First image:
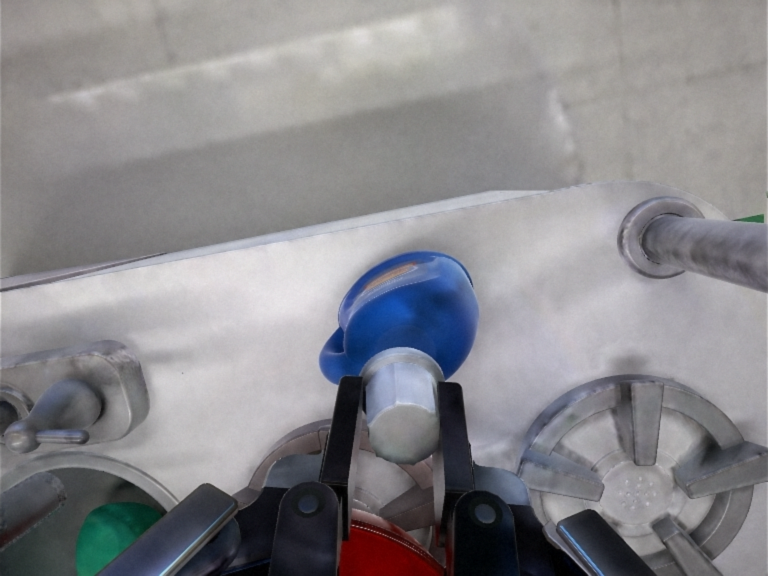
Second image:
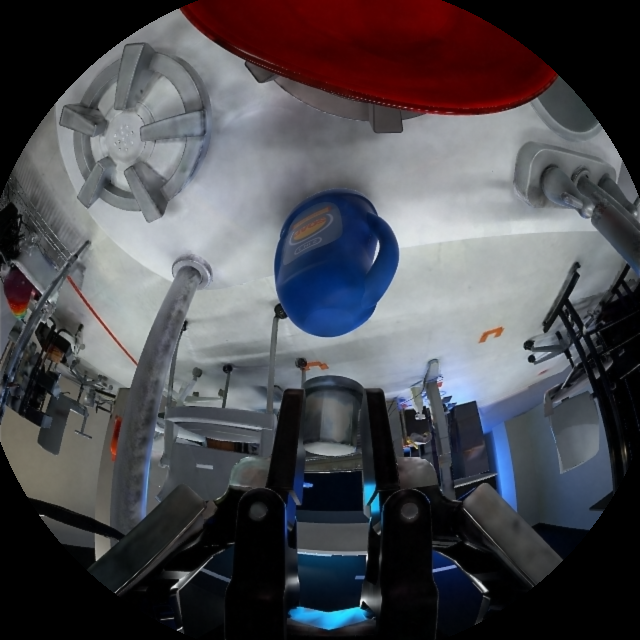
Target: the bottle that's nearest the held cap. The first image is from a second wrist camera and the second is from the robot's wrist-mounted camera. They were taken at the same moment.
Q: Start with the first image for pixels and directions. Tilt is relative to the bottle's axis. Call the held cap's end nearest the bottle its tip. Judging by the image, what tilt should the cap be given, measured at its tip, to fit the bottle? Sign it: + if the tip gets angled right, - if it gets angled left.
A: 6°

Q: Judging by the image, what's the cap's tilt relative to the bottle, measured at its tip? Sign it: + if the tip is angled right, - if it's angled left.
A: -6°

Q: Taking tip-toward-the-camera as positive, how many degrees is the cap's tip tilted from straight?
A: 10 degrees

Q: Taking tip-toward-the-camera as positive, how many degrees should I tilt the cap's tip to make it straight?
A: -10 degrees

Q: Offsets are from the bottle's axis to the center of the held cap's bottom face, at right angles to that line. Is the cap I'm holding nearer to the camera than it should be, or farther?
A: It's nearer than it should be.
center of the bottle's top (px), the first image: (404, 354)
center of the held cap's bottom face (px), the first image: (401, 384)
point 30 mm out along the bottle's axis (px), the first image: (401, 386)
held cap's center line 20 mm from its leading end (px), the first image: (404, 426)
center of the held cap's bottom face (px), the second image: (332, 392)
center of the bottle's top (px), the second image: (329, 323)
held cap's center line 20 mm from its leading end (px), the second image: (329, 439)
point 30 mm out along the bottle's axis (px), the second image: (332, 384)
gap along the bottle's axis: 33.1 mm
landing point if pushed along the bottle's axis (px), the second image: (330, 325)
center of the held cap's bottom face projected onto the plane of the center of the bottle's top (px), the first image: (404, 350)
